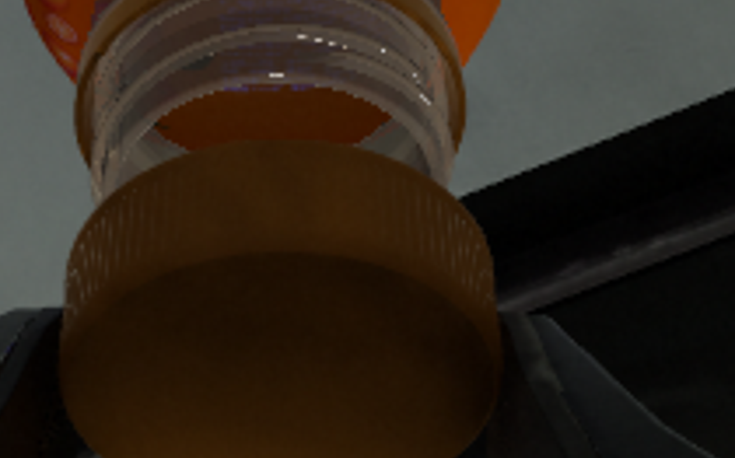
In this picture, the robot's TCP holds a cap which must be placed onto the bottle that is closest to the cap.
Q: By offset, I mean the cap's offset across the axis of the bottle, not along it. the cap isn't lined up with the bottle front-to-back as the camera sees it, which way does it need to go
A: forward, toward the camera
